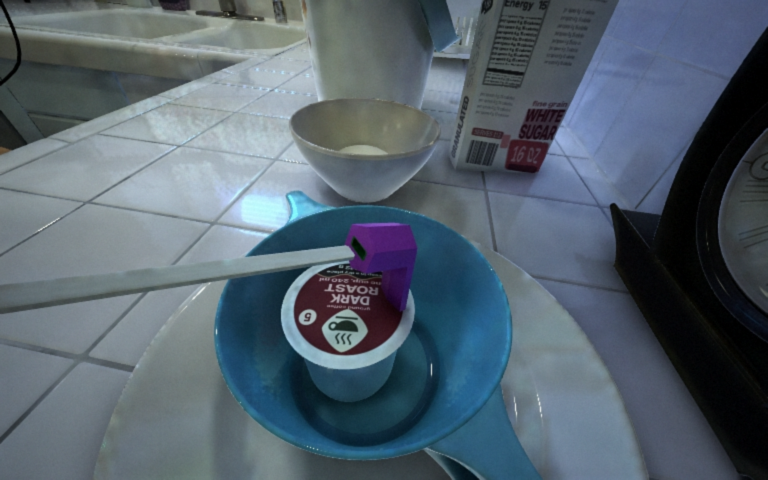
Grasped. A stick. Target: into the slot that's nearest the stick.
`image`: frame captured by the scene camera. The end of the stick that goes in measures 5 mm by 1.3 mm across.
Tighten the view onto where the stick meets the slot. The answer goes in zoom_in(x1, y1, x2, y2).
zoom_in(230, 160, 410, 340)
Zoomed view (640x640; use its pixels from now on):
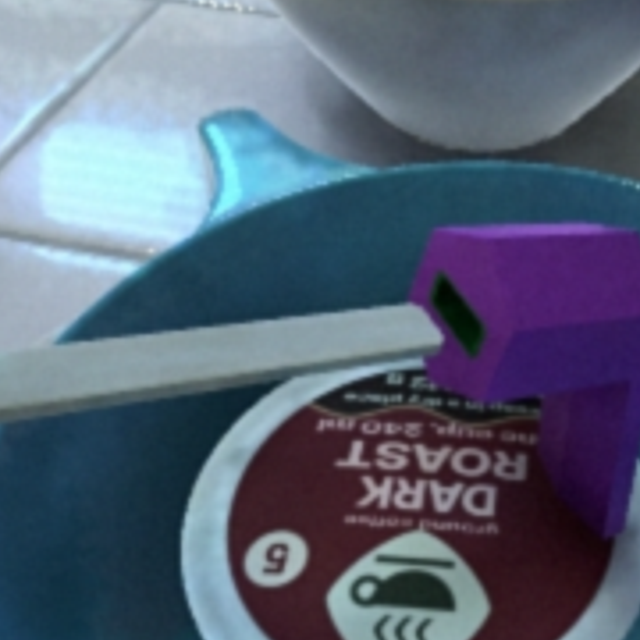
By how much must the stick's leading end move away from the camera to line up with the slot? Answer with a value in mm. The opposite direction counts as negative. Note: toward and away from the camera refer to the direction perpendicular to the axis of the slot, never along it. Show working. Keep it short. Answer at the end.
Leading end at (430, 328), slot at (456, 314)
Gap along the axis ≈ 4.9 mm
Pushed straight in, it lands at (484, 322)
Its miss has a component of 26.6 px towards the camera
Scale that way ≈ 7.25 px/mm
Offset = 26.6 / 7.25 = 3.7 mm
Answer: +3.7
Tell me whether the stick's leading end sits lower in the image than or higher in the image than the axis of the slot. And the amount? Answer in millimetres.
0.9 mm lower
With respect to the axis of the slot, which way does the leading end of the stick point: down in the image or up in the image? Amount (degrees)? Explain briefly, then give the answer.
Leading end at (430, 328)
20 mm back along its center line: (159, 362)
If it were straight, that would be at (158, 357)
The difference has a component of 5.8 px down in the image
At about 16.1 px/mm, that's 5.8 / 16.1 = 0.4 mm
Its rear end leans asin(0.4 / 20) = 1° that way, so its leading end points up in the image
Answer: 1° up
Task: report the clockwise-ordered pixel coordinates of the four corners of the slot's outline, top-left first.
(442, 275), (482, 326), (470, 354), (432, 302)
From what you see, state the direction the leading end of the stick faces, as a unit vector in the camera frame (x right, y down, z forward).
[0.77, -0.08, 0.63]
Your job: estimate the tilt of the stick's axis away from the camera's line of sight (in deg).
57
